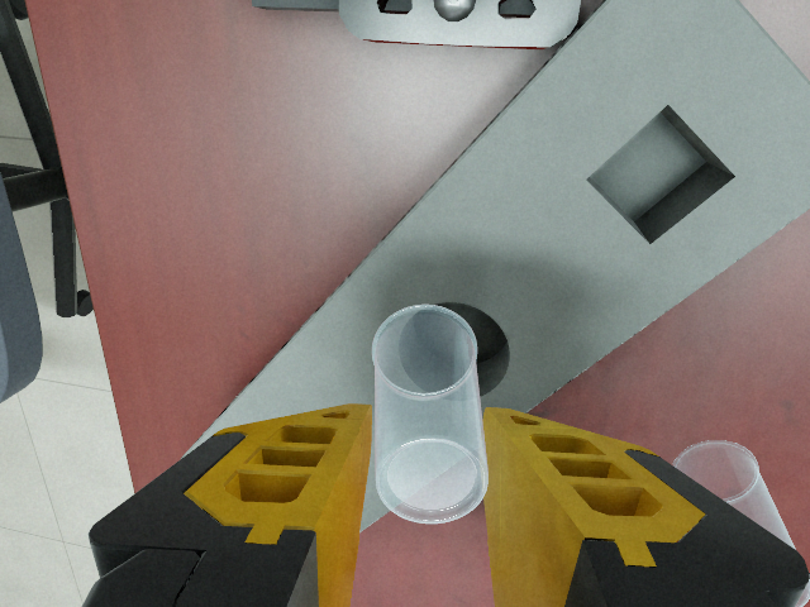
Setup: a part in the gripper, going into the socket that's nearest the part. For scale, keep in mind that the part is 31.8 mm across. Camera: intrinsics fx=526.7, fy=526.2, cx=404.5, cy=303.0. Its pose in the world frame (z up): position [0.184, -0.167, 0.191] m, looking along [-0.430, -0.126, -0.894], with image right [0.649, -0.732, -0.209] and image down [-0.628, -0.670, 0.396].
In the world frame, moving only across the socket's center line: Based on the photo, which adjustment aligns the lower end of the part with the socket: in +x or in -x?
+x

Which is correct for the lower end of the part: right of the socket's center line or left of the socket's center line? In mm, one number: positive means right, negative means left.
-8.6

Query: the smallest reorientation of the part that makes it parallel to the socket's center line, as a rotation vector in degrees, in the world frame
[-9, -8, 0]

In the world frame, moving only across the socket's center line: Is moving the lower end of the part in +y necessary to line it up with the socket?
No

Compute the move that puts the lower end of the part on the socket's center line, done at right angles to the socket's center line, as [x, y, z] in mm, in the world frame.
[1.6, -8.9, 0.0]

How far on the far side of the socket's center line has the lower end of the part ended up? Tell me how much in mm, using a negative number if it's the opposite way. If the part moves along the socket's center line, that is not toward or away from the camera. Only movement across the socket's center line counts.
-2.7

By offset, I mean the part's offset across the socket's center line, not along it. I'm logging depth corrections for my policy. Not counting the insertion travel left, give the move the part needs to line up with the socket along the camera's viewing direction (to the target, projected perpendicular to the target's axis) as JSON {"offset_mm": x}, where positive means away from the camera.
{"offset_mm": 2.7}

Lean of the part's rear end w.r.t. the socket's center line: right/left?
Right

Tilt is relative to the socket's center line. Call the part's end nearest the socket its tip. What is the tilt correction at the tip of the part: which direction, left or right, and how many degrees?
Right, 12°

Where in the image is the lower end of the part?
[424, 351]

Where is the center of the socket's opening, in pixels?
[453, 353]

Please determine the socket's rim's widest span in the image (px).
112 px

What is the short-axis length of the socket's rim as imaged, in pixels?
97 px

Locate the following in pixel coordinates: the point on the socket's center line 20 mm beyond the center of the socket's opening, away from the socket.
[444, 387]

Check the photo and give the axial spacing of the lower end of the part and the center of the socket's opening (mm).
8.8 mm

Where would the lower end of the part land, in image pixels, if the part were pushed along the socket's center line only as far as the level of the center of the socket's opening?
[429, 338]
